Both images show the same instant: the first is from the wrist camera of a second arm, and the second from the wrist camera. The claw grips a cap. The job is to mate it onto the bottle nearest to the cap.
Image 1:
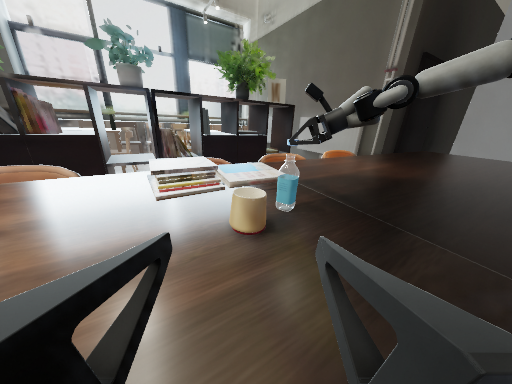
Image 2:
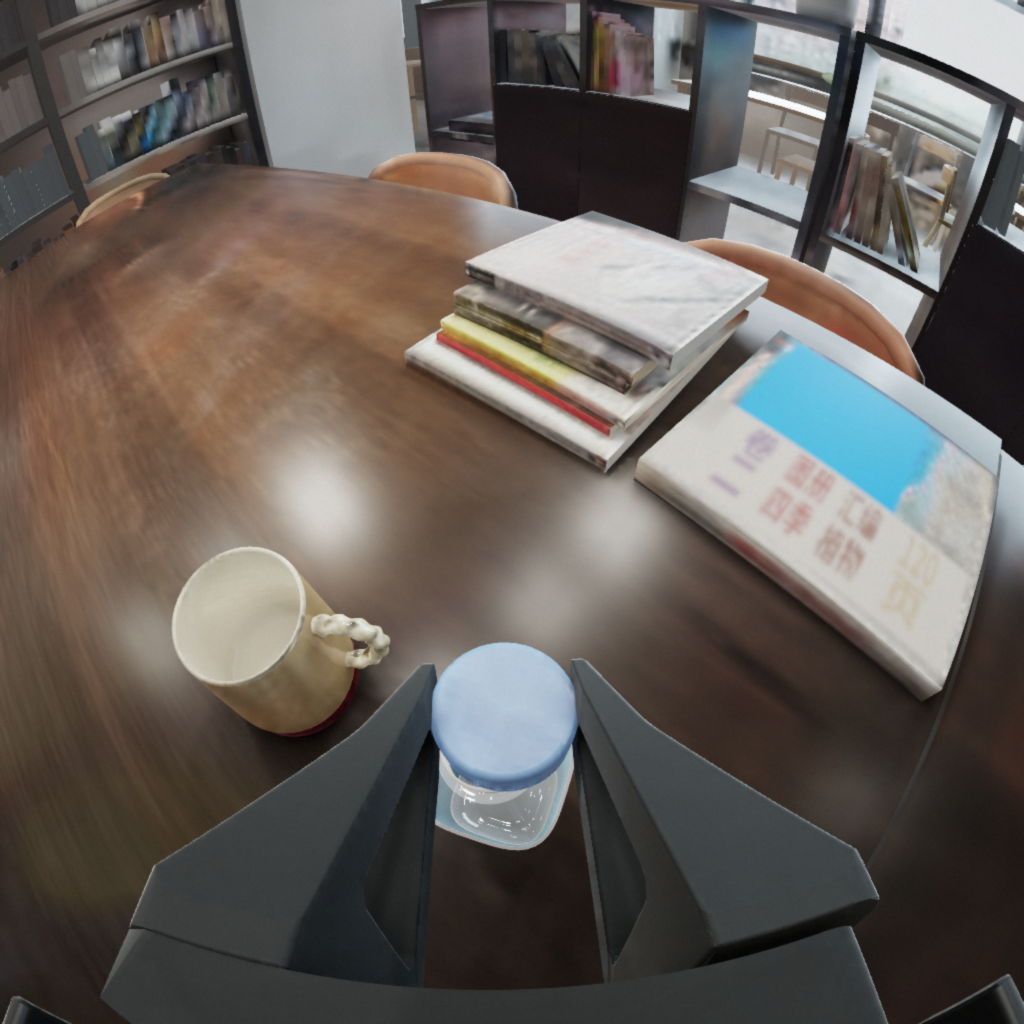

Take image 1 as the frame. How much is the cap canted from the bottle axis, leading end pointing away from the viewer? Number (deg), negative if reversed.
-1

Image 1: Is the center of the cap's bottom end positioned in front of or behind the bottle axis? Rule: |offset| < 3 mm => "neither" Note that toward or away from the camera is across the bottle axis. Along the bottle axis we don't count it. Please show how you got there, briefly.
Image 1: leading end at (292, 145), bottle at (290, 155)
Image 2: leading end at (505, 726), bottle at (485, 743)
Let g be the gap along the axis, d the offset away from image 1's camera, and s the offset to the right in image 1
s ≈ 2.1 mm
In image 1 it looks 27.8 mm out along the axis: 0.99 g + 0.16 d = 27.8
In image 2 it looks 5.7 mm across the axis (right is positive): 0.97 d - 0.25 s = 5.7
Solving: g = 27.0 mm, d = 6.4 mm
Answer: Behind
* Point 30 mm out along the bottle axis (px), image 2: (475, 717)
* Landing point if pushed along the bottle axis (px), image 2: (509, 748)
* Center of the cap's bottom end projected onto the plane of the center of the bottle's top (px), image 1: (291, 154)

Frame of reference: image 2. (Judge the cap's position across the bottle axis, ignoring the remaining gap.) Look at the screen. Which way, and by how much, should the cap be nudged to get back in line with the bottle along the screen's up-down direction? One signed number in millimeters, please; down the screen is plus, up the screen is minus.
-1.5 mm
